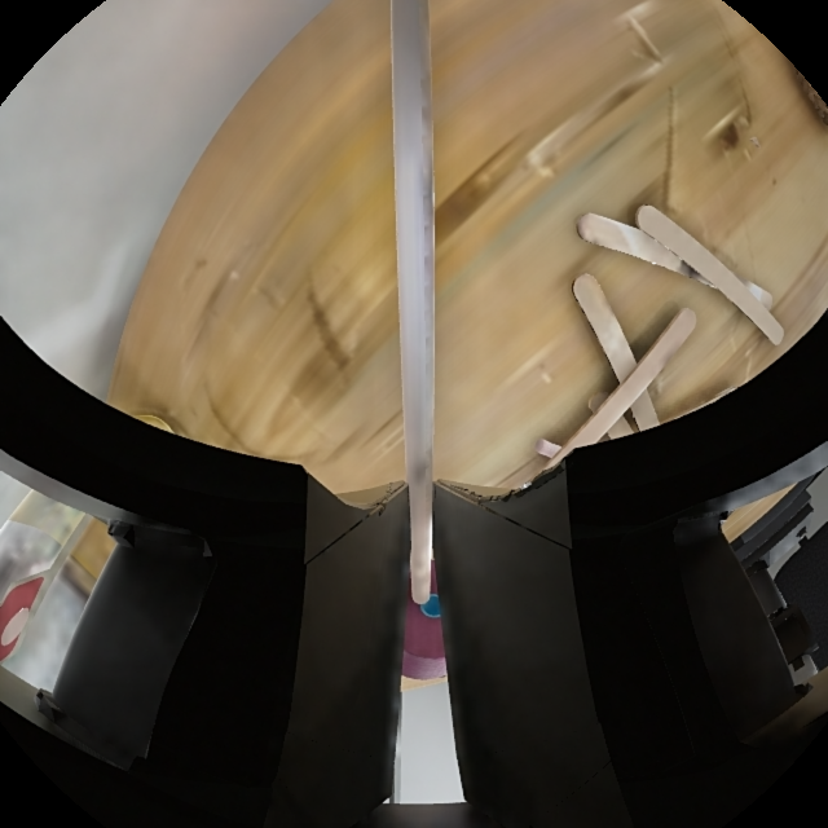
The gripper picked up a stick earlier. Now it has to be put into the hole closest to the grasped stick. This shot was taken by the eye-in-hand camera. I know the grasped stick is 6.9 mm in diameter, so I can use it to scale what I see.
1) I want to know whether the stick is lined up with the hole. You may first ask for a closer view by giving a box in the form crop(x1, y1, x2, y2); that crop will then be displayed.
crop(350, 510, 480, 640)
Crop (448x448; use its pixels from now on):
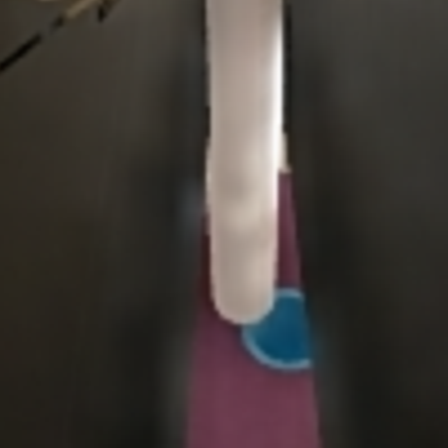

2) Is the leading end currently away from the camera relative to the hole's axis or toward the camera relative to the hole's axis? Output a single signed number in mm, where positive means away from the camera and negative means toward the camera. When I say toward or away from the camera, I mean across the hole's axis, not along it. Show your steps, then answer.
Leading end at [243, 299], hole at [287, 328]
Gap along the axis ≈ 2.3 mm
Pushed straight in, it lands at [241, 307]
Its miss has a component of 6.1 px away from the camera
Scale that way ≈ 7.27 px/mm
Offset = 6.1 / 7.27 = 0.8 mm
=> 0.8

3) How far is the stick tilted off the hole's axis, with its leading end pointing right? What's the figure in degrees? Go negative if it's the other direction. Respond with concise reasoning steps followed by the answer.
Leading end at [243, 299]
30 mm back along its center line: [242, 159]
If it were straight, that would be at [286, 161]
The difference has a component of 42.4 px left
At about 10.31 px/mm, that's 42.4 / 10.31 = 4.1 mm
Its tail end leans asin(4.1 / 30) = 8° that way, so its leading end points right
=> 8
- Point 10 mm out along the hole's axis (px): [302, 290]
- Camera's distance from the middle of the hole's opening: 14.9 cm
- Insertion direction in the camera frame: [-0.12, 0.83, 0.54]
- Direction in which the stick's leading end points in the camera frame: [0.02, 0.84, 0.54]
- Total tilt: 8°
